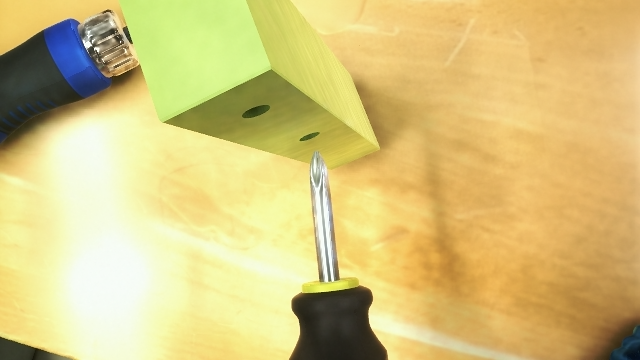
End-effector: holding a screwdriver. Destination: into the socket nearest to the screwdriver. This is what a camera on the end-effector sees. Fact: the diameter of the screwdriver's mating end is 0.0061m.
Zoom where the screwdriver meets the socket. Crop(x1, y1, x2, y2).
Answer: crop(250, 110, 390, 250)
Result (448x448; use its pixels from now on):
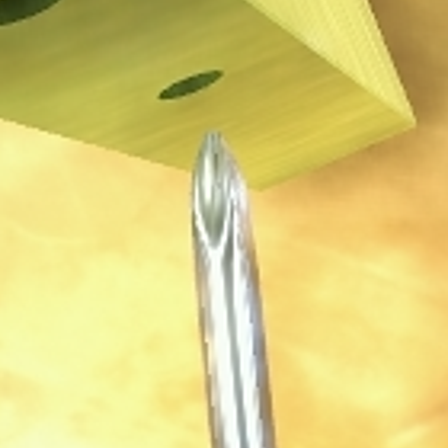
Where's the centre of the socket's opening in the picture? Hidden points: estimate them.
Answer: (190, 85)
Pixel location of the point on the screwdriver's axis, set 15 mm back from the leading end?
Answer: (228, 288)
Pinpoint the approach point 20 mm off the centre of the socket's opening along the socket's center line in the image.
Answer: (263, 273)
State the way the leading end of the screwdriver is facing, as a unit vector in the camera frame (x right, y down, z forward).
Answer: [-0.10, -0.99, 0.14]
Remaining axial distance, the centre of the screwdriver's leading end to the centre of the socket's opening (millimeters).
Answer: 6.1 mm
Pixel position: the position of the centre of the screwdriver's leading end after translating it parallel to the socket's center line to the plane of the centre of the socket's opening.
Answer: (190, 74)
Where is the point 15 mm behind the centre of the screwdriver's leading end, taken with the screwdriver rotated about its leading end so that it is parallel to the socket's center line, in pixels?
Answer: (269, 279)
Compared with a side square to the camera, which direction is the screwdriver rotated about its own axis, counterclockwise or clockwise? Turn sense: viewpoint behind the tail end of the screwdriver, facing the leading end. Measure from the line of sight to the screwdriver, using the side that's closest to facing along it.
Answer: counterclockwise
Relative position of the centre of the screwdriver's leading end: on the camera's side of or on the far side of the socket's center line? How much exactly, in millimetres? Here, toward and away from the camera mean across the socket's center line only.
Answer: 4.4 mm to the camera's side
